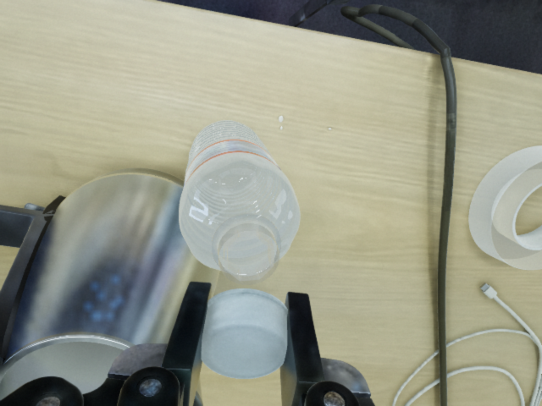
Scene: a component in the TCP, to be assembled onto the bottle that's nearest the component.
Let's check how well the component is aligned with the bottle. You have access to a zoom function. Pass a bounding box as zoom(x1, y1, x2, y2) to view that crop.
zoom(140, 130, 380, 370)
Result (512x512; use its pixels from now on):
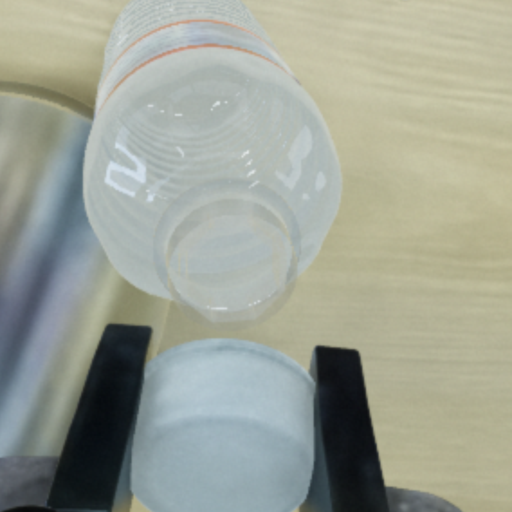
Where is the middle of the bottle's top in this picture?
(233, 275)
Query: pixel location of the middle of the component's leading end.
(224, 407)
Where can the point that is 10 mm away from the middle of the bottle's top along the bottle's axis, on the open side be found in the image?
(239, 302)
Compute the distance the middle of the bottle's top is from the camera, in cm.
15.4 cm
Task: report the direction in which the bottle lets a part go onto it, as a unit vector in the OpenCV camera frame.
[-0.16, -0.34, 0.93]
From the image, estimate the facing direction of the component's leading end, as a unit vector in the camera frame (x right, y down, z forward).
[0.00, -0.53, 0.85]
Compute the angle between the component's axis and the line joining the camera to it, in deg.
50°
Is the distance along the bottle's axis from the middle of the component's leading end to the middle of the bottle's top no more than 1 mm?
no
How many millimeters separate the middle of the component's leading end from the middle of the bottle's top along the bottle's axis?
36.6 mm
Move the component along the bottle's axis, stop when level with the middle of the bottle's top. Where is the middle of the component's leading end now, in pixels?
(206, 285)
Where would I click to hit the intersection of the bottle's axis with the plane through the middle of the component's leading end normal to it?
(259, 393)
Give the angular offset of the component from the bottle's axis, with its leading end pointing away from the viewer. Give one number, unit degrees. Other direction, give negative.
-11
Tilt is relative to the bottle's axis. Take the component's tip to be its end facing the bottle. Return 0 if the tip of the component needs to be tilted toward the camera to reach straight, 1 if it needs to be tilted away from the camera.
1
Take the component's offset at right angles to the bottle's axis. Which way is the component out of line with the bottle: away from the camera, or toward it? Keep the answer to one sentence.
It is out of line away from the camera.
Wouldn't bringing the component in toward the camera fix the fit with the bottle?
Yes
